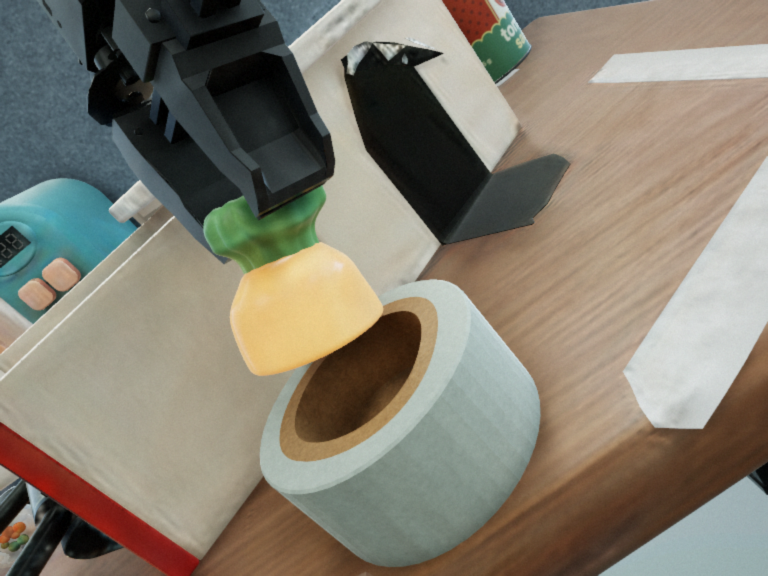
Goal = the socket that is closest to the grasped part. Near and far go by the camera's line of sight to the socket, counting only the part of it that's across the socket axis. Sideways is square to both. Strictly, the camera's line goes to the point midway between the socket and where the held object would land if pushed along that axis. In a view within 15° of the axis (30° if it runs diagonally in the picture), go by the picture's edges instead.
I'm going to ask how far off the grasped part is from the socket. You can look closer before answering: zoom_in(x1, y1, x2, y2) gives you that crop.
zoom_in(150, 120, 530, 500)
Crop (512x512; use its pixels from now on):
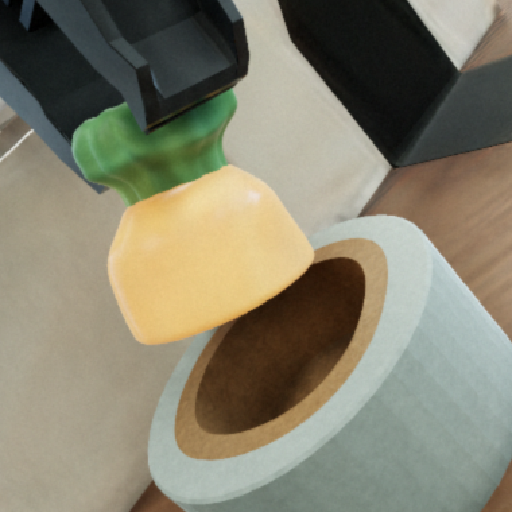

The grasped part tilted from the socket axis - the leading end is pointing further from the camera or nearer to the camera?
nearer

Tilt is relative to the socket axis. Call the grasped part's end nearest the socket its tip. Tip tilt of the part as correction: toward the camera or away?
As correction, the tip should be tilted 9.8° away from the camera.

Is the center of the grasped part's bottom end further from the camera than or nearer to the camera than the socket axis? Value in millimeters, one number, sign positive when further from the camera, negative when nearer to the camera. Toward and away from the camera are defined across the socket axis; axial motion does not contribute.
12

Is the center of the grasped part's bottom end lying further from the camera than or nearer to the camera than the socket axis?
further

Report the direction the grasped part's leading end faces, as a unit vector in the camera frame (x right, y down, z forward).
[0.41, 0.90, 0.17]

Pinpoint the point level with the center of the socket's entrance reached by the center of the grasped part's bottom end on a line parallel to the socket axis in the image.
(256, 324)

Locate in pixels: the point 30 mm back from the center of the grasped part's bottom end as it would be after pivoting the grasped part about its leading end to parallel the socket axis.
(122, 190)

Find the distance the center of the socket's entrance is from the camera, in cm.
14.6 cm

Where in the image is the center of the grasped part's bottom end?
(229, 297)

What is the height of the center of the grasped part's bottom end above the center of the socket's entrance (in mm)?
8 mm

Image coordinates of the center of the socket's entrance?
(279, 340)

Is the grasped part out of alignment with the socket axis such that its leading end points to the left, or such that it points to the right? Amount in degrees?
left, 18.5 degrees

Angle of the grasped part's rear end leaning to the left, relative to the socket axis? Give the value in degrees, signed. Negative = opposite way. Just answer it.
-18.5
